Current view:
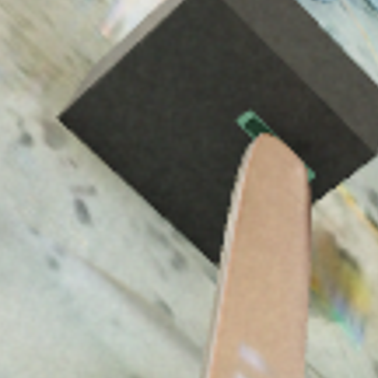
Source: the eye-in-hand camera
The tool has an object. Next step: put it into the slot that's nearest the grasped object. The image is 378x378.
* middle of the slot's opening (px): (276, 148)
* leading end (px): (280, 148)
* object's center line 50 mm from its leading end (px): (270, 245)
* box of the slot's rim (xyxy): [242, 115, 310, 180]
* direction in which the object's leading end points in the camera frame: [0.04, -0.47, 0.88]
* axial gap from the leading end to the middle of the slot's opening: 6.6 mm
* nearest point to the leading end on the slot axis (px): (271, 160)
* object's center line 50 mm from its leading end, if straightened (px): (240, 257)
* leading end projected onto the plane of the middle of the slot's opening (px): (285, 136)

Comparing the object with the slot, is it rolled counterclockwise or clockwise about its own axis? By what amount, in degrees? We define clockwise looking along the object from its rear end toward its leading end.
counterclockwise, 5 deg

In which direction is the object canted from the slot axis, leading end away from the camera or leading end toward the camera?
away

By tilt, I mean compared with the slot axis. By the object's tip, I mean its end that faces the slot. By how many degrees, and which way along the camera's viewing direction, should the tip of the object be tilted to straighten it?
6° toward the camera

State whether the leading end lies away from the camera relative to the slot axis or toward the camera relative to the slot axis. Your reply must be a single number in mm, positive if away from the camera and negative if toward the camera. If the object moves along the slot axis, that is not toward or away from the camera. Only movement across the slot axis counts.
-4.2

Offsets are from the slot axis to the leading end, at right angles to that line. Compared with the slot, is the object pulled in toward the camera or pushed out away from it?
Pulled in
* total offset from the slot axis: 4.3 mm
